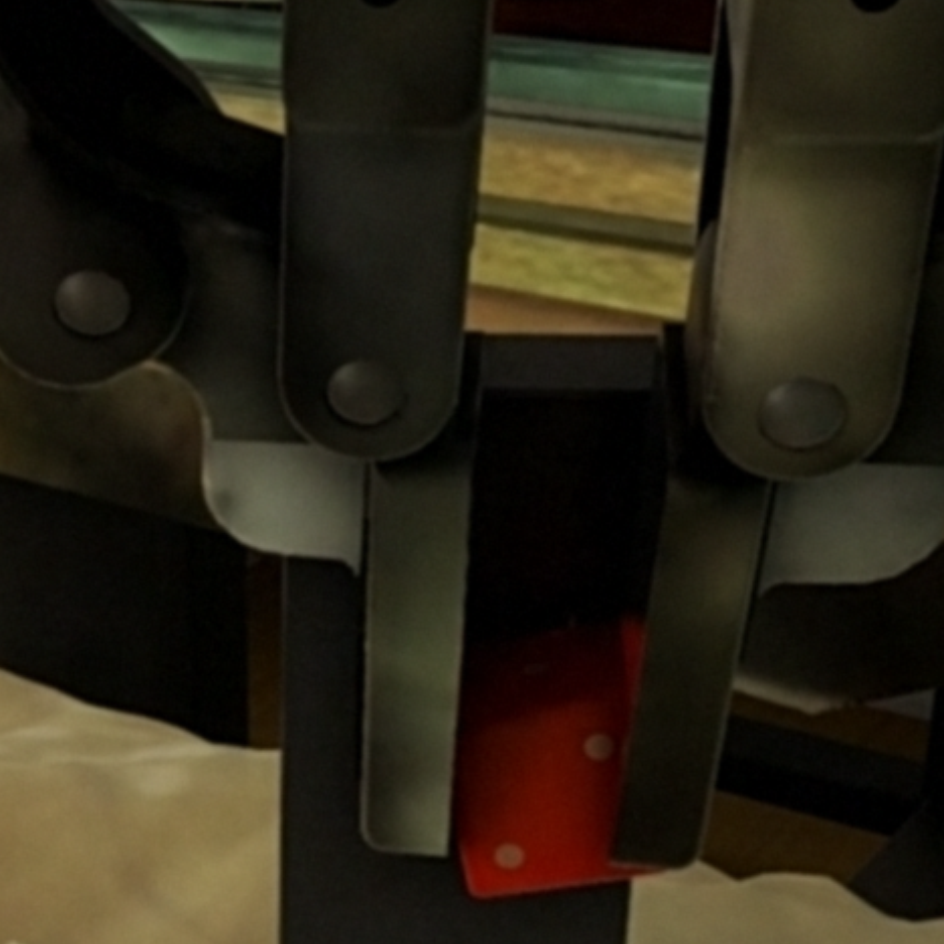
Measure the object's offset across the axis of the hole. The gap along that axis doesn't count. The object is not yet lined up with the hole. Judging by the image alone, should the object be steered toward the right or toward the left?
Toward the left

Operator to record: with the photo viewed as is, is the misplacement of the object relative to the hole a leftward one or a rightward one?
Rightward

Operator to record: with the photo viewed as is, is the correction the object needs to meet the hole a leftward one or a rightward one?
Leftward

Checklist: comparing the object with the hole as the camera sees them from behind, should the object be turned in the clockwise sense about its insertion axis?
Yes

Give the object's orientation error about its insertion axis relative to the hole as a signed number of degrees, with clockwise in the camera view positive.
-13.4°

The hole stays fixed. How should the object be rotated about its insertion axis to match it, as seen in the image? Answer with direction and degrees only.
clockwise 13.4 degrees

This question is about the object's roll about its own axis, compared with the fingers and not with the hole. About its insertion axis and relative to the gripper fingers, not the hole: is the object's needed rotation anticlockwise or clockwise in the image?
clockwise
